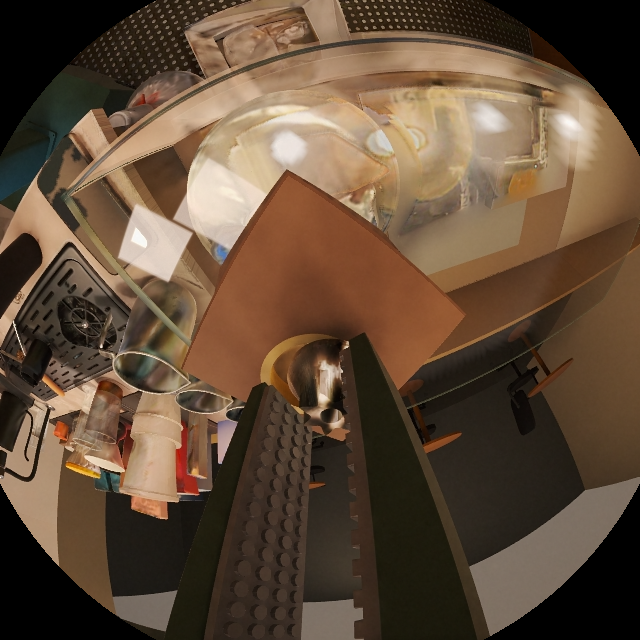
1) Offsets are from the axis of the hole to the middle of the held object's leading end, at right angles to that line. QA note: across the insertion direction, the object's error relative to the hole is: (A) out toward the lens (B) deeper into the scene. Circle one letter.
A

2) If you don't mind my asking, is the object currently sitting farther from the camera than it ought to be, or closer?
closer

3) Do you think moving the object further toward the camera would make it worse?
Yes

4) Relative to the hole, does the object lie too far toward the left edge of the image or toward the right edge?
It lies too far toward the right edge.

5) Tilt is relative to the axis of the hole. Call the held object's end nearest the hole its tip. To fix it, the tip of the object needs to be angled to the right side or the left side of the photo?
It needs to be angled to the left side.

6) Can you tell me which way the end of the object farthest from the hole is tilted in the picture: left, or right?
Left
